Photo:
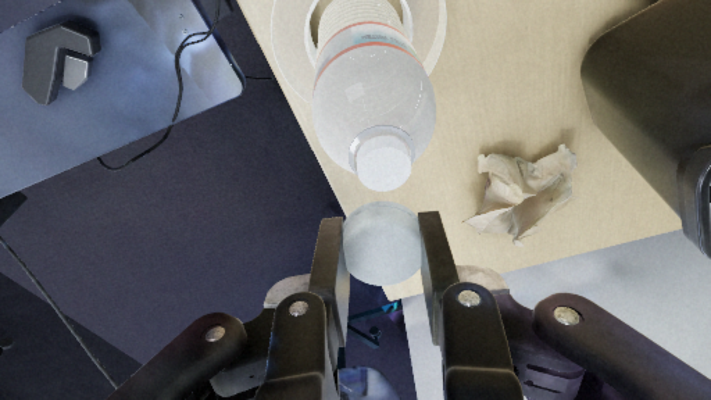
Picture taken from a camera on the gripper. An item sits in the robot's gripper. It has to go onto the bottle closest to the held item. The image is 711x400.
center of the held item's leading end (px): [382, 235]
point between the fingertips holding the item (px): [382, 238]
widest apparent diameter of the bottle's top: 54 px
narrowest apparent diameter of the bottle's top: 44 px
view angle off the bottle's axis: 36°
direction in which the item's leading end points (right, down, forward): [0.04, -0.51, 0.86]
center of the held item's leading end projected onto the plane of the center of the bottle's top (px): [373, 176]
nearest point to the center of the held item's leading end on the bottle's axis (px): [395, 228]

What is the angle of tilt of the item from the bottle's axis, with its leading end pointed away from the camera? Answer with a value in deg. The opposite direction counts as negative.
+10

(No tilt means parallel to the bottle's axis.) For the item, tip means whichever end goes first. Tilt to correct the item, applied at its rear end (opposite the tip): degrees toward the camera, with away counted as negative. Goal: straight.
-10°

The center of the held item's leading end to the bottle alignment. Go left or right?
right

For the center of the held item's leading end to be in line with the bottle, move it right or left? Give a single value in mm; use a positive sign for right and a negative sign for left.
+4.7

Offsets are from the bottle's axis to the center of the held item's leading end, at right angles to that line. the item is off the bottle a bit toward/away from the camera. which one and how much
away, 2.1 mm

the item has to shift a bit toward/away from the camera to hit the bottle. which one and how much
toward, 2.1 mm
